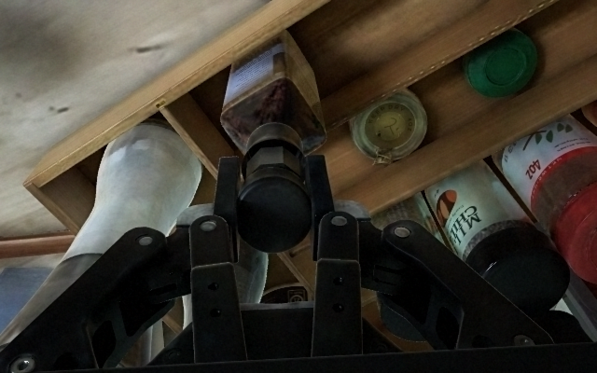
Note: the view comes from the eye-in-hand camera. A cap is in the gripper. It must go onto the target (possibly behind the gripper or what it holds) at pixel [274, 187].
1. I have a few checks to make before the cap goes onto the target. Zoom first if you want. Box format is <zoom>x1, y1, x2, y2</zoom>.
<zoom>190, 140, 330, 280</zoom>
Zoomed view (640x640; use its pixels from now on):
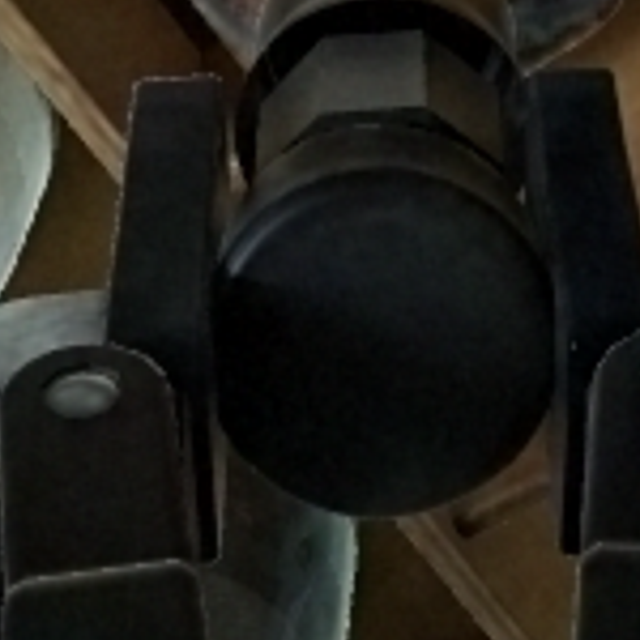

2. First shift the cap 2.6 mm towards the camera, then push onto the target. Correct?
Not yet. Tilt the cap's rear end 16 deg away from the camera, pivoting on its leading end. Then make that move, and slide it straight on.

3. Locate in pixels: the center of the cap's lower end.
(379, 283)

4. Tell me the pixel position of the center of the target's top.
(383, 219)

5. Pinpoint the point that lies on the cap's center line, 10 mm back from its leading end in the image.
(381, 318)

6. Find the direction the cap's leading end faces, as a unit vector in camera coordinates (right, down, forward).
[-0.06, -0.25, 0.97]

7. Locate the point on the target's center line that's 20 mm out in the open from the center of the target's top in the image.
(383, 351)

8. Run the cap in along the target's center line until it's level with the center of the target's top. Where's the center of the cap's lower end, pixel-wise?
(379, 246)
